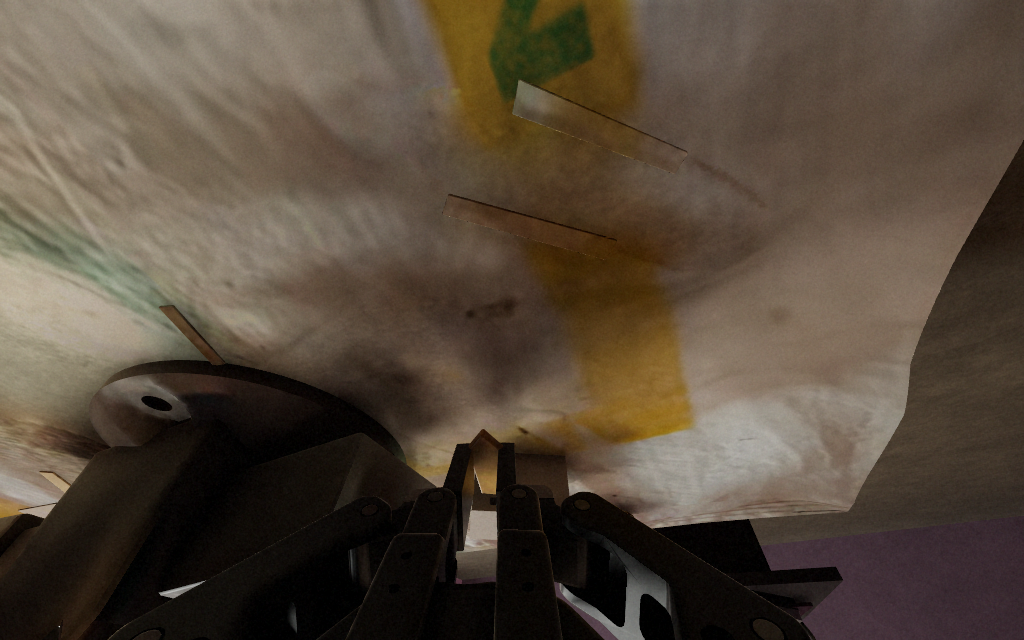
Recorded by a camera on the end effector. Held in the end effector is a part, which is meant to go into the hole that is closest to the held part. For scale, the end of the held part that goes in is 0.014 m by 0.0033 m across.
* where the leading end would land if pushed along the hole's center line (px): (492,501)

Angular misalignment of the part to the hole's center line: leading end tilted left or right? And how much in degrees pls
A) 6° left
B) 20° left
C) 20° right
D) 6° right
D

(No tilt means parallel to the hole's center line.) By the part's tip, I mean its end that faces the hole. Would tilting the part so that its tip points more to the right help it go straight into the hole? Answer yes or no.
no

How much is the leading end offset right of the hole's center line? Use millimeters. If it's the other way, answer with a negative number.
-5.8

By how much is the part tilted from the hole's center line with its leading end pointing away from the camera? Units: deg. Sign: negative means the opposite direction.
8

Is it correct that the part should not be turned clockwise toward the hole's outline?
Yes

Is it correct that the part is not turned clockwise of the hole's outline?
No

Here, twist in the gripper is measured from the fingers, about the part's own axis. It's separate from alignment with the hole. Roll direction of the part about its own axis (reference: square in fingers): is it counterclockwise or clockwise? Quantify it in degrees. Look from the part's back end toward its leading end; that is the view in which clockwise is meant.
clockwise, 6°
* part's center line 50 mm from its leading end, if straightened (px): (501,443)
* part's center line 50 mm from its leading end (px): (487,456)
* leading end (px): (494,491)
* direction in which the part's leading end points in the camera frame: [0.02, 0.65, 0.76]

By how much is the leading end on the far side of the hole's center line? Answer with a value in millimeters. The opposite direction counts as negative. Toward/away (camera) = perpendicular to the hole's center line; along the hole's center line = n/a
-1.2
